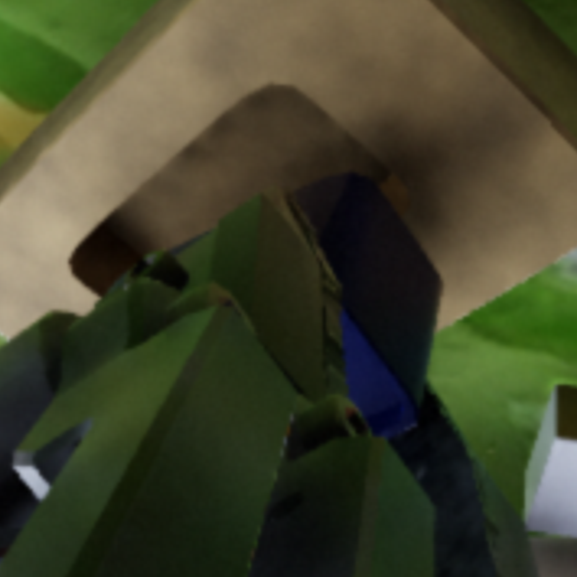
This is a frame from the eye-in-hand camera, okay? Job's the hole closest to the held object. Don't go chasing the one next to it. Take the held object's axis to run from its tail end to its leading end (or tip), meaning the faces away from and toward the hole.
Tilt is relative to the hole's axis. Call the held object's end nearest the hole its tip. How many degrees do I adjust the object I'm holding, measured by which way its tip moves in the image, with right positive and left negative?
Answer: -7°

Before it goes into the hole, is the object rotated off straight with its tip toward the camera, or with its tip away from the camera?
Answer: It's rotated with its tip away from the camera.

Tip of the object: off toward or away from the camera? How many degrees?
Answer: Away, 2°

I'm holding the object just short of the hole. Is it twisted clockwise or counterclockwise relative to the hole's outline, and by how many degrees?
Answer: Clockwise, 10 degrees.

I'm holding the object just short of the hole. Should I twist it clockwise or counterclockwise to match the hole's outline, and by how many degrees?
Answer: Counterclockwise, 10 degrees.

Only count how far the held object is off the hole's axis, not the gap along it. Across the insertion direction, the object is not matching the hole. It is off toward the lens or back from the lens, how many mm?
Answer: Back from the lens, 3.0 mm.

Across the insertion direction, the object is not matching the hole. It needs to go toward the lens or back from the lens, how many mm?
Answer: Toward the lens, 3.0 mm.

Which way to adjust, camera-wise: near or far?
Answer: Near.

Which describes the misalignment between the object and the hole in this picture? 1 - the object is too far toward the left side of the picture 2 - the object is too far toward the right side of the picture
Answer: 2

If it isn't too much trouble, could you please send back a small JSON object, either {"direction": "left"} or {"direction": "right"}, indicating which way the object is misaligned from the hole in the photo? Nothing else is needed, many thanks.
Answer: {"direction": "right"}
